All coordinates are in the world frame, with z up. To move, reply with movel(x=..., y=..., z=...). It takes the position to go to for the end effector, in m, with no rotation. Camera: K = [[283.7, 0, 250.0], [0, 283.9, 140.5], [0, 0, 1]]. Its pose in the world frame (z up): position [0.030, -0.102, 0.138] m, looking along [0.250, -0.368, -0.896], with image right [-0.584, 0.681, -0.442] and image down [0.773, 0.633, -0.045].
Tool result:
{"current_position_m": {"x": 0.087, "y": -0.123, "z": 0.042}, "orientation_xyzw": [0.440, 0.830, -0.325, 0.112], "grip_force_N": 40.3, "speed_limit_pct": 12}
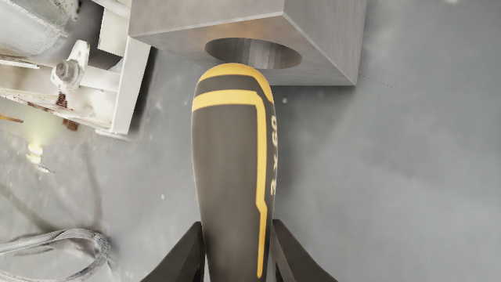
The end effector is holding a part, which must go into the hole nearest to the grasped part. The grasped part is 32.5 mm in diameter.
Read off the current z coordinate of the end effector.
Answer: 0.042 m

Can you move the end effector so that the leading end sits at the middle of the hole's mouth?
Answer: movel(x=0.078, y=-0.113, z=0.050)

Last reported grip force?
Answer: 40.3 N
